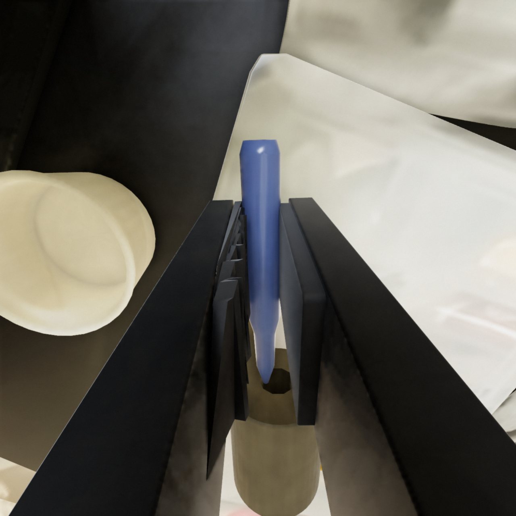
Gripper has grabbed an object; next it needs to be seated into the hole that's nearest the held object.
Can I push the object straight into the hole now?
No. Shift the object 0.0040 m right and 0.0038 m to the far side. Then guide it straight in.
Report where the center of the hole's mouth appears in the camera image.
(277, 380)
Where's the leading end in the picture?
(265, 381)
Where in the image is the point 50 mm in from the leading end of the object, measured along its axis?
(262, 247)
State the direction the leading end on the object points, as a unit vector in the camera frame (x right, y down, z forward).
[0.03, 0.91, 0.41]
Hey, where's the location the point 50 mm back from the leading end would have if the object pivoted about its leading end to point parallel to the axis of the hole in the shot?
(265, 244)
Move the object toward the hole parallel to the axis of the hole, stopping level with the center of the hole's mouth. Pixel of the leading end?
(265, 388)
